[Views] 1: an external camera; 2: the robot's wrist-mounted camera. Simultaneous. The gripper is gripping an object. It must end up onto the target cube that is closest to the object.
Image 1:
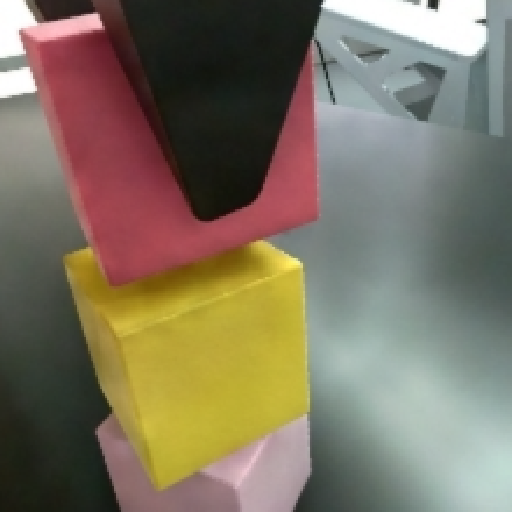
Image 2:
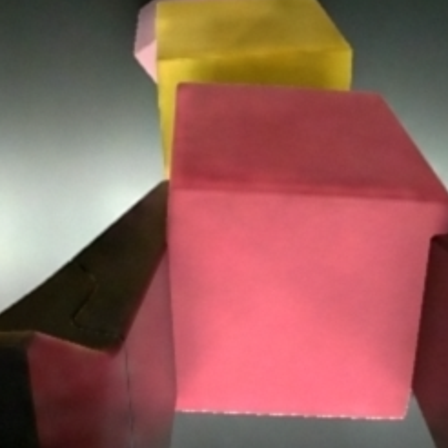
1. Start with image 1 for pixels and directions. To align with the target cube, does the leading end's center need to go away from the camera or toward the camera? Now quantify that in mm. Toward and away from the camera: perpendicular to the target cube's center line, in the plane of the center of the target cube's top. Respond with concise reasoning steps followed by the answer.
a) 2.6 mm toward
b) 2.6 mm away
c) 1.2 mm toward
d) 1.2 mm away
Image 1: leading end at x=185, y=218, target cube at x=172, y=257
Image 2: leading end at x=267, y=177, target cube at x=255, y=139
Let g be the gap along the axis, d the offset away from image 1's camera, and s the offset to the right in image 1
s ≈ 3.6 mm
In image 1 it looks 6.8 mm out along the axis: 0.9 g + 0.44 d - 0.01 s = 6.8
In image 2 it looks 0.2 mm across the axis (right is positive): 0.83 d - 0.55 s = 0.2
Solving: g = 6.3 mm, d = 2.6 mm
Answer: a
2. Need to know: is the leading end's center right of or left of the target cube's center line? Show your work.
Leading end at x=185, y=218, target cube at x=172, y=257
Gap along the axis ≈ 6.3 mm
Pushed straight on, it lands at x=190, y=248
Its miss has a component of 19.1 px right
Scale that way ≈ 5.28 px/mm
Offset = 19.1 / 5.28 = 3.6 mm
Answer: right
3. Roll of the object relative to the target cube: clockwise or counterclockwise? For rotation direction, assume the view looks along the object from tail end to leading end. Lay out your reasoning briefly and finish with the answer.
Across its leading end, its midline runs from x=89, y=247 to x=272, y=191
Matched to the target cube, that would run from x=92, y=252 to x=266, y=188
So it's rolled about 7° clockwise
Answer: clockwise
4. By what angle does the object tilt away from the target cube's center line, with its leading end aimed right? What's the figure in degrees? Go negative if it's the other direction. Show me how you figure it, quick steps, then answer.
Leading end at x=185, y=218
10 mm back along its center line: x=175, y=167
If it were straight, that would be at x=176, y=166
The difference has a component of 1.3 px left
At about 5.68 px/mm, that's 1.3 / 5.68 = 0.2 mm
Its tail end leans asin(0.2 / 10) = 1° that way, so its leading end points right
Answer: 1
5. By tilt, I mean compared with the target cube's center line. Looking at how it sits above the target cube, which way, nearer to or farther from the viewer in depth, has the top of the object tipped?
Toward the viewer
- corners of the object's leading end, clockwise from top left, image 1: x=74, y=212, x=235, y=166, x=321, y=225, x=110, y=295
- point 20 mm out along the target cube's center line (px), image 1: x=152, y=152
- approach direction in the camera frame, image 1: [0.13, 0.87, 0.48]
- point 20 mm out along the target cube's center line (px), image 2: x=272, y=201
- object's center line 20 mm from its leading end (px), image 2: x=281, y=244
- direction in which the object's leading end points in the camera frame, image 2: [0.00, -0.36, 0.93]
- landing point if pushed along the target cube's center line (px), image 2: x=262, y=159
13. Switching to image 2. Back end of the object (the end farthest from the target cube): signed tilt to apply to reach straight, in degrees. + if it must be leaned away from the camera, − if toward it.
3°
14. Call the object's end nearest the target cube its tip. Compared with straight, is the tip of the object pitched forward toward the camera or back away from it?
The tip is pitched back away from the camera.
